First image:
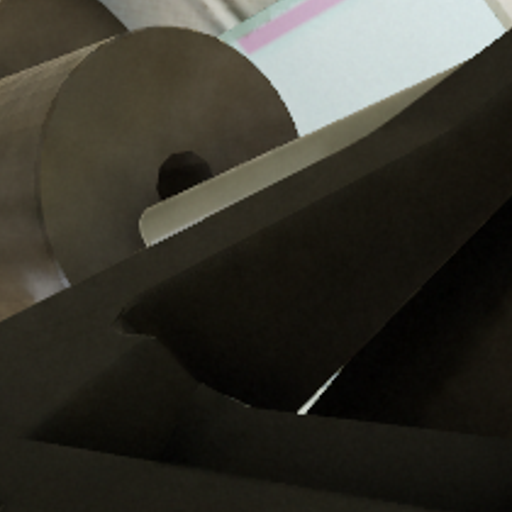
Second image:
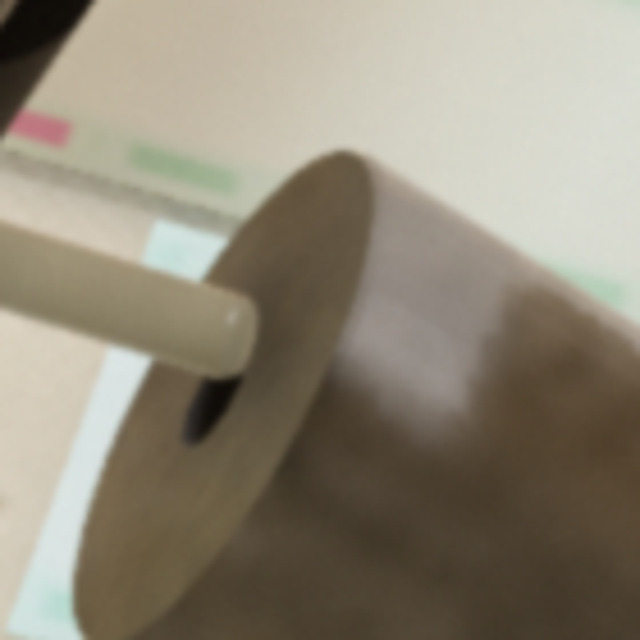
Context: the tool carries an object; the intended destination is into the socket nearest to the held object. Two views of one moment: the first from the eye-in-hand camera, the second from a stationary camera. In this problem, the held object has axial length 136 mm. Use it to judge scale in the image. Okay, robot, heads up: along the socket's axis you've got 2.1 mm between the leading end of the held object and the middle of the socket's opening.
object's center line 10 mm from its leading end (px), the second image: x=94, y=294
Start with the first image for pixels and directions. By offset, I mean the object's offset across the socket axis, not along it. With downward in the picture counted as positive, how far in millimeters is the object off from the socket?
+4.6 mm
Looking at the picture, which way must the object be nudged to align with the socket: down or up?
Up
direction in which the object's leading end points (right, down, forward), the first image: [-0.86, 0.42, 0.28]
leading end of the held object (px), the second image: x=244, y=341
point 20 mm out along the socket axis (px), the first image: x=302, y=165
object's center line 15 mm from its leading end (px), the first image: x=274, y=178
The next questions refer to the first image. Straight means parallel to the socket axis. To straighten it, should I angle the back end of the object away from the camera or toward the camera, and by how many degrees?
Toward the camera, 31 degrees
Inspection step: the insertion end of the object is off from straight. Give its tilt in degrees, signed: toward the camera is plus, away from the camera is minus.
31°
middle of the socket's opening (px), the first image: x=186, y=185
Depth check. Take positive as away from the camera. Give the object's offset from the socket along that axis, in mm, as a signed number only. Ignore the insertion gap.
-6.7
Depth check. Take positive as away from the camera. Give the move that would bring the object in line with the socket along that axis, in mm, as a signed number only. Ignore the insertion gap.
+6.7
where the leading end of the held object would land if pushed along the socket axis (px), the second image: x=273, y=358
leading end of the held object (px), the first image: x=151, y=234
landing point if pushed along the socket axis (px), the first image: x=140, y=235
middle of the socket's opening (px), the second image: x=214, y=395
